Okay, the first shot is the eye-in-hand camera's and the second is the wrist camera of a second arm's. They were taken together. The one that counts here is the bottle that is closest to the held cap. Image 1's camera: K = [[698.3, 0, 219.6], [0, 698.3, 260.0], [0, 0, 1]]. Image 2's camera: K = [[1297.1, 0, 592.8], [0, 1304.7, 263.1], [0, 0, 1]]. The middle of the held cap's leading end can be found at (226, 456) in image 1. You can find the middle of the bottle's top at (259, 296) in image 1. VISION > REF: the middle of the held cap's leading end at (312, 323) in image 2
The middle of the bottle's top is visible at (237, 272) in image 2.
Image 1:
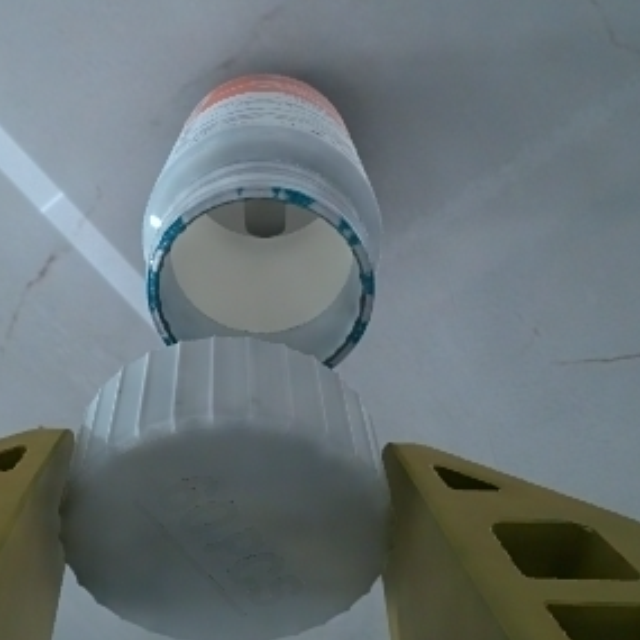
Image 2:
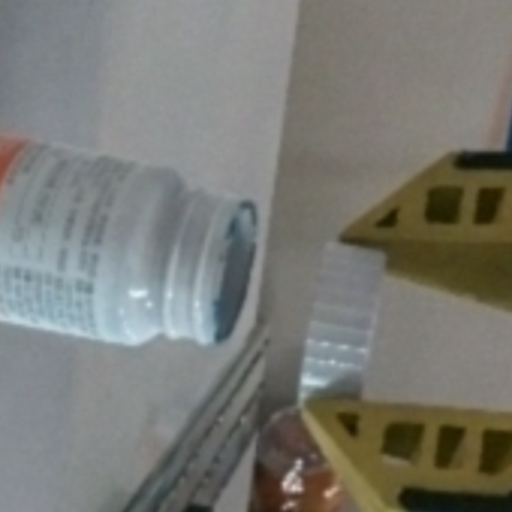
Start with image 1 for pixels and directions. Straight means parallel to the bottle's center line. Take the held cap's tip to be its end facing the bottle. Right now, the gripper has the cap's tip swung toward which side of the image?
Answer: Left

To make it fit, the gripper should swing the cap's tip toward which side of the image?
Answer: Right

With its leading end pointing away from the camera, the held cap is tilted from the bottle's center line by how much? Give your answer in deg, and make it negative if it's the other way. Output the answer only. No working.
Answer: -5

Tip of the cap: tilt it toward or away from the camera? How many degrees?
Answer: Away, 5°

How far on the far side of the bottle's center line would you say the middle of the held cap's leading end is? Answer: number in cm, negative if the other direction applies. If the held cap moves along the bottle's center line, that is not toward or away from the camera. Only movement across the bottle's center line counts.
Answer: 1.64

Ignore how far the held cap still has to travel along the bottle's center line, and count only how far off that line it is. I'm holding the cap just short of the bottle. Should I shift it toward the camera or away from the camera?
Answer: I should shift it toward the camera.

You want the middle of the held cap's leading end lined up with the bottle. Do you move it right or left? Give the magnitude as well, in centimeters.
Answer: Right, 0.33 cm

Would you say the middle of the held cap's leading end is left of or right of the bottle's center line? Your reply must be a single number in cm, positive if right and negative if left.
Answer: -0.33

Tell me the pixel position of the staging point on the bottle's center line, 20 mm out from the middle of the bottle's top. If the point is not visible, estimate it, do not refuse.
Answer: (257, 367)

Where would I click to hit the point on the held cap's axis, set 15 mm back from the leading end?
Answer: (226, 546)

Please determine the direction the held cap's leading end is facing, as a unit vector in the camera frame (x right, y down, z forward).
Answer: [0.01, -0.49, 0.87]

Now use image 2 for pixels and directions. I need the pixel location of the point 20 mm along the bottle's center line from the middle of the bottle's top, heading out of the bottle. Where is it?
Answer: (319, 288)

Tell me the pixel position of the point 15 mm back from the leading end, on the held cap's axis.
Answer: (371, 333)

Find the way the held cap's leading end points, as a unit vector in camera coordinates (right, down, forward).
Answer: [-0.97, -0.17, -0.16]

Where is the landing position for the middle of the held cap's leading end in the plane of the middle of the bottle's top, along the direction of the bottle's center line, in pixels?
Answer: (241, 309)

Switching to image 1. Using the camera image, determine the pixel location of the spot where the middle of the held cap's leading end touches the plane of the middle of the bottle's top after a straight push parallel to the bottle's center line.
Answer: (233, 383)

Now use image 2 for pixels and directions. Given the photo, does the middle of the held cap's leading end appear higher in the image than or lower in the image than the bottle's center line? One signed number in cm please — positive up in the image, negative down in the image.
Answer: -0.88

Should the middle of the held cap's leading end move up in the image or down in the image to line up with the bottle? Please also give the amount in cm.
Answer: Up, 0.88 cm
